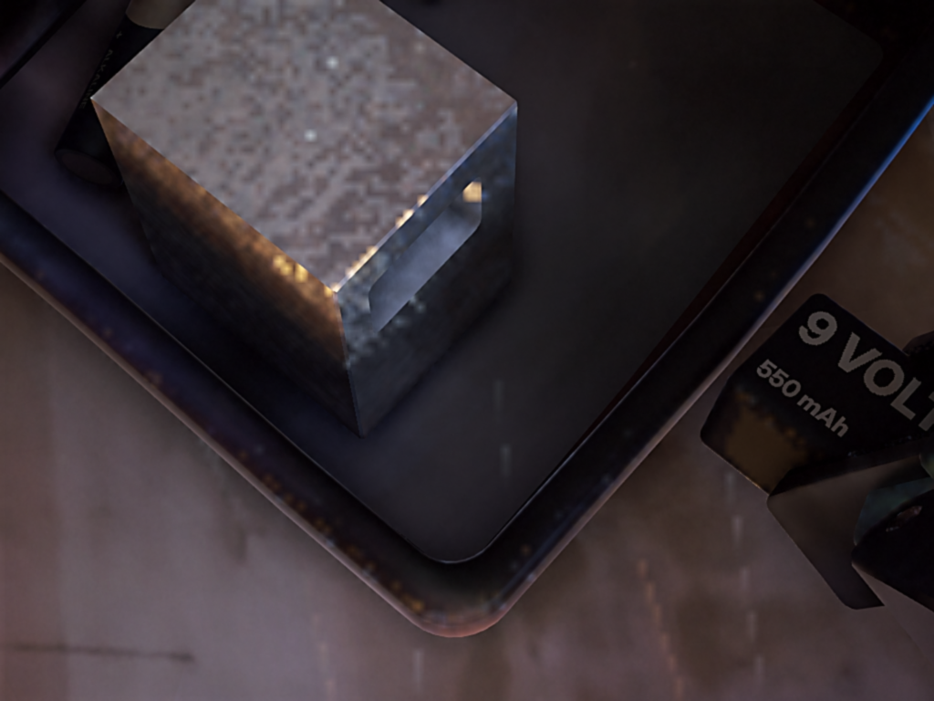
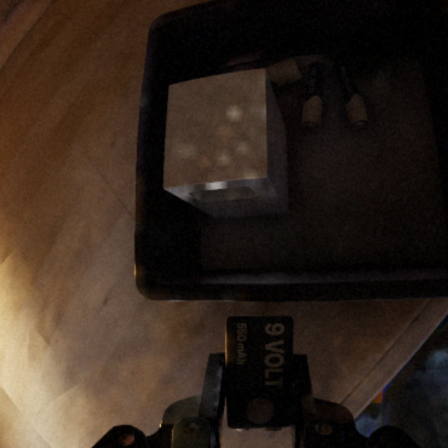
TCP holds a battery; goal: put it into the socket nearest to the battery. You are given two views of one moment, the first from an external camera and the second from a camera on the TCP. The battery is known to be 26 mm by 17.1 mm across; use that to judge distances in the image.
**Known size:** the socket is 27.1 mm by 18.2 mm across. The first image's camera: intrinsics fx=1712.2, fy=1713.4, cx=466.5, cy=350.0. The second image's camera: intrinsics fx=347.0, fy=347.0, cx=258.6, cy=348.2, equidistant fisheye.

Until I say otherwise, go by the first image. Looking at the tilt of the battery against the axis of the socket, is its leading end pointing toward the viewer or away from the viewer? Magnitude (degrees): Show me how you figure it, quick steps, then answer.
If it were straight, the battery would be seen about 83° from end-on
It's seen about 81° from end-on
Its back end leans 83 - 81 = 2° toward the viewer, so its leading end points away from the viewer
So: away, 2 degrees
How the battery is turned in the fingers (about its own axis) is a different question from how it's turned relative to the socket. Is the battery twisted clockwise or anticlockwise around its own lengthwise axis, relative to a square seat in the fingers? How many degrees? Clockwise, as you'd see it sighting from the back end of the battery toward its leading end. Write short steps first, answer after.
Across its leading end, its midline runs from [708, 409] to [800, 317]
Square in the fingers, that would run from [705, 414] to [803, 313]
So it's rolled about 6° clockwise
So: clockwise, 6 degrees
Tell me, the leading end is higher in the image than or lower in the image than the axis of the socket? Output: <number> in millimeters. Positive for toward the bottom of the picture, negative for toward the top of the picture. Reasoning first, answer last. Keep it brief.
Leading end at [755, 362], socket at [426, 255]
Gap along the axis ≈ 52.5 mm
Pushed straight in, it lands at [492, 165]
Its miss has a component of 111.6 px toward the top of the picture
Scale that way ≈ 6.24 px/mm
Offset = 111.6 / 6.24 = 17.9 mm
So: -17.9
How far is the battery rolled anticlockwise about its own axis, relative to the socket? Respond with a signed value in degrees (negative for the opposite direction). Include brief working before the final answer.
Across its leading end, its midline runs from [708, 409] to [800, 317]
Matched to the socket, that would run from [702, 422] to [807, 304]
So it's rolled about 18° clockwise
So: -18
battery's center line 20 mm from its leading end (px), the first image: [862, 443]
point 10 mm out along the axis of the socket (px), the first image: [473, 292]
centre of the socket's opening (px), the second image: [223, 194]
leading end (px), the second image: [258, 315]
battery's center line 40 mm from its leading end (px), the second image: [257, 411]
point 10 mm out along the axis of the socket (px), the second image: [223, 216]
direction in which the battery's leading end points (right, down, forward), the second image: [0.01, -0.99, -0.15]
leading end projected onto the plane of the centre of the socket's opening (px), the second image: [257, 186]
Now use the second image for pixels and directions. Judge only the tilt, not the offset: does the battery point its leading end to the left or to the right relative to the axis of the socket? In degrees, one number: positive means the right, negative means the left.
1
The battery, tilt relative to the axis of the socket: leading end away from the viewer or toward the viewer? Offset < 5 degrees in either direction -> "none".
none
